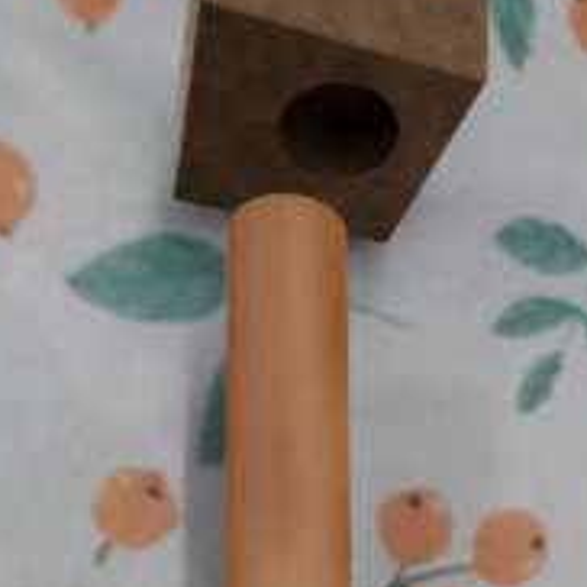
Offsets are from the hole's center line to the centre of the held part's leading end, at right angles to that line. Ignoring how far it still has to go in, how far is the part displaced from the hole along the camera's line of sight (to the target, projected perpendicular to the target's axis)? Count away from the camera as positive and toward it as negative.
-3 mm
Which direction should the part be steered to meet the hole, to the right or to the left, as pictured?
It should be steered to the right.
